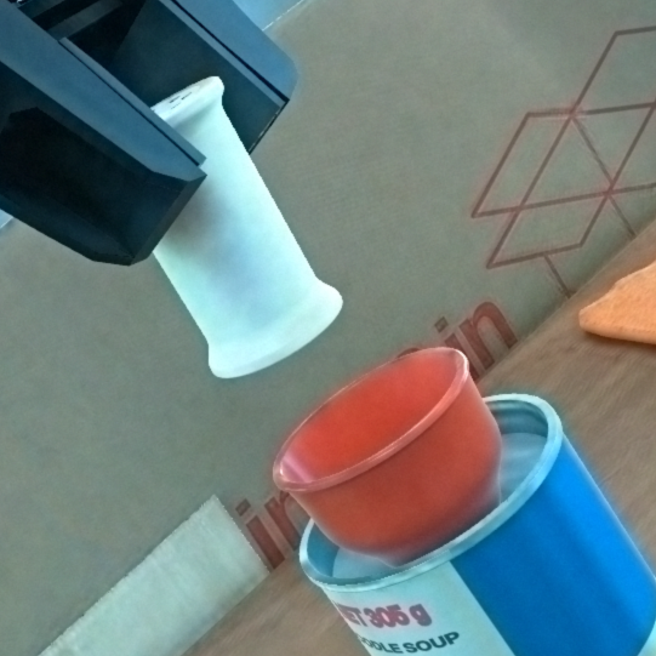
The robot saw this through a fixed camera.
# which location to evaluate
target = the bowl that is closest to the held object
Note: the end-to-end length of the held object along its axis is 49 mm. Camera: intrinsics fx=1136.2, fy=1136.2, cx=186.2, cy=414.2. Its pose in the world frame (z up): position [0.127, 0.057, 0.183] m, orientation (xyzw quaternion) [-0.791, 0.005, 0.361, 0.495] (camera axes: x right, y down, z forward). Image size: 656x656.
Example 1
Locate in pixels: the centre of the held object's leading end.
[276, 335]
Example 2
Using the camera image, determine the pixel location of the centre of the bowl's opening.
[364, 414]
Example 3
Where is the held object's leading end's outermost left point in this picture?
[213, 373]
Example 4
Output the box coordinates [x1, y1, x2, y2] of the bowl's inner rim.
[279, 352, 454, 480]
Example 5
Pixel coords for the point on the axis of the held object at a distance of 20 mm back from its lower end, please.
[227, 250]
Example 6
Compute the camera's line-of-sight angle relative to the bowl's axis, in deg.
70.3
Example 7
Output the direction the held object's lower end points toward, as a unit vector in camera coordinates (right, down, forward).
[0.51, 0.80, 0.33]
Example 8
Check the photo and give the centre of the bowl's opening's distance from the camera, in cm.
24.0 cm
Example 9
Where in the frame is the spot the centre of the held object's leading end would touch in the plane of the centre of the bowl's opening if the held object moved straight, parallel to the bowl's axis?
[348, 437]
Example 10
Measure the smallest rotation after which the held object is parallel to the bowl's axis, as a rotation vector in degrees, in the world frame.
[-2, -6, 0]
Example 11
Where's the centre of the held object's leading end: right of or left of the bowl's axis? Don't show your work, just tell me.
left
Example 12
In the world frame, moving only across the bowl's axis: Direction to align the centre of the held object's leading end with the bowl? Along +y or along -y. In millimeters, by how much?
7.7 mm +y
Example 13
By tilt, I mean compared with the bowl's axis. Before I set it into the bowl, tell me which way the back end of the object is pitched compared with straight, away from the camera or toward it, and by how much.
Toward the camera by 4.2°
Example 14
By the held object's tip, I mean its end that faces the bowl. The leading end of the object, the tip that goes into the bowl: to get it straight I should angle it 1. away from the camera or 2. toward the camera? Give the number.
2
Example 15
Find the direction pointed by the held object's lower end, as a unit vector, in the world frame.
[-0.10, 0.03, -0.99]
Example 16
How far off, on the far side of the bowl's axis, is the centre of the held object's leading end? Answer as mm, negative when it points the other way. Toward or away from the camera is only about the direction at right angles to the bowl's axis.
-5.8
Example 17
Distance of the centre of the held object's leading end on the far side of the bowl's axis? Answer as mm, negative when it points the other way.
-5.8
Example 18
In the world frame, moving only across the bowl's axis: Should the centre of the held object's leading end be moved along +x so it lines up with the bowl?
yes
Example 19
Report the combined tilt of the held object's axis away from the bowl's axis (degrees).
6.0
